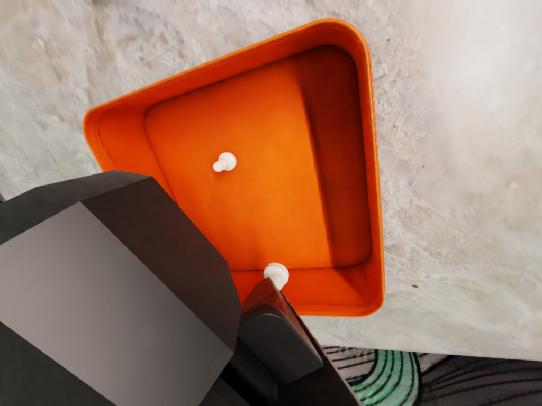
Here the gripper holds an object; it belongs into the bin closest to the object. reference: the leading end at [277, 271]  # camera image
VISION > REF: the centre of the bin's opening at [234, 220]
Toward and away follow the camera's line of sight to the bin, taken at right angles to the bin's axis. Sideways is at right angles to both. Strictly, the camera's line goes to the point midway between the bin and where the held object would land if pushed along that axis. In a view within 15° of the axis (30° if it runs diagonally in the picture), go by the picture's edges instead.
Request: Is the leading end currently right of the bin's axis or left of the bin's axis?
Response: Right
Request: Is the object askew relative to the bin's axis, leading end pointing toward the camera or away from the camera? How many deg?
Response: Toward, 4.9°
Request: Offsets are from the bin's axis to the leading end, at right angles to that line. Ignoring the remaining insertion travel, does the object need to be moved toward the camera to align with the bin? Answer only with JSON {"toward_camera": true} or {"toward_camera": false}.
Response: {"toward_camera": true}
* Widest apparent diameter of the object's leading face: 25 px
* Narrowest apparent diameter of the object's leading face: 17 px
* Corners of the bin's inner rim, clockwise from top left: [72, 116], [364, 4], [384, 317], [180, 310]
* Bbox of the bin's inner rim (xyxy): [72, 4, 384, 317]
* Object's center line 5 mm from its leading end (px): [275, 276]
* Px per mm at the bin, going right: 1.5
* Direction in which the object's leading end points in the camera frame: [0.30, -0.47, 0.83]
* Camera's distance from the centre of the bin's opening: 14.8 cm
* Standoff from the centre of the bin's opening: 0.9 mm
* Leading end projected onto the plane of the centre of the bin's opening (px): [277, 270]
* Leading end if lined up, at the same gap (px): [233, 221]
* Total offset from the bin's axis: 48.5 mm
